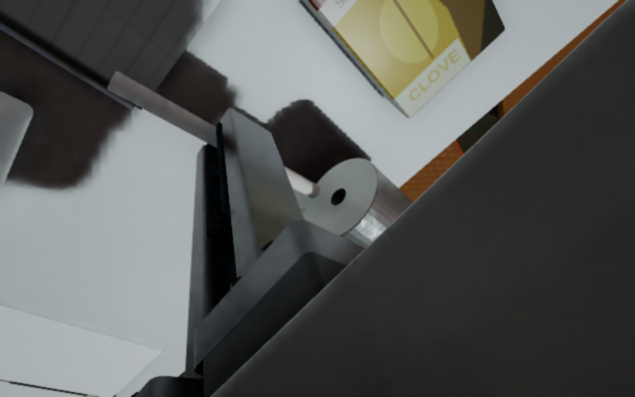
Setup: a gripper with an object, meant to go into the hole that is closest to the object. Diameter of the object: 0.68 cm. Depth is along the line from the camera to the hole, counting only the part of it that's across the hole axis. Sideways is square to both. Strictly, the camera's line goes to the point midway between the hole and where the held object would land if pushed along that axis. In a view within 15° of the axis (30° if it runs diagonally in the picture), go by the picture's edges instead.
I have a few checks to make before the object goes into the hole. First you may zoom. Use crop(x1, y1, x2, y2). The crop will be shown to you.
crop(260, 140, 360, 240)
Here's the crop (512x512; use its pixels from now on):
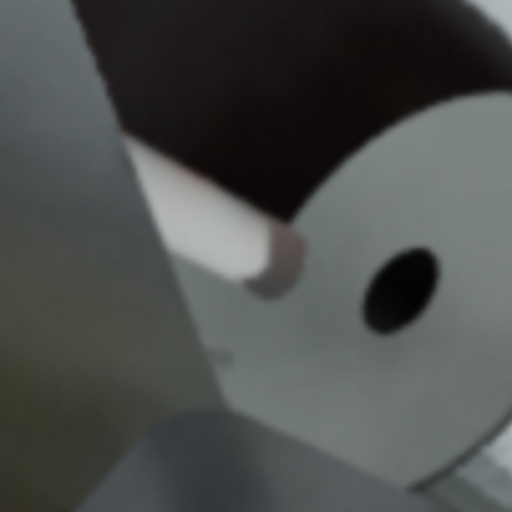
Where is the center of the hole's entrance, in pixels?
(400, 290)
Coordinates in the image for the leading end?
(285, 267)
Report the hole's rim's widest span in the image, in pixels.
99 px
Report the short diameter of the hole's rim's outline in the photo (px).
60 px
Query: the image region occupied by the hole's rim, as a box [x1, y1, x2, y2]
[362, 248, 439, 334]
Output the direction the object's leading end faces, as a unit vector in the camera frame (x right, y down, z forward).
[0.73, 0.39, 0.55]
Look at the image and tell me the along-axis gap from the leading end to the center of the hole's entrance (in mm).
5.0 mm
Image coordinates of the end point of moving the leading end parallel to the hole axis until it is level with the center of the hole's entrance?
(321, 294)
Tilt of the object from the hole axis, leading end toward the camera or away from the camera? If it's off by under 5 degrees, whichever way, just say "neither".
neither
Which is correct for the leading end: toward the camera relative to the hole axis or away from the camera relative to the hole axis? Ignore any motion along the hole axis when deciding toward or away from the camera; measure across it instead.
away
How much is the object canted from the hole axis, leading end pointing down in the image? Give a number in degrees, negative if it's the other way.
-6
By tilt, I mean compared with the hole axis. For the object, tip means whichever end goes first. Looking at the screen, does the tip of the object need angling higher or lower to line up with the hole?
Lower
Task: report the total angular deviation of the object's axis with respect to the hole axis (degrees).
7 degrees
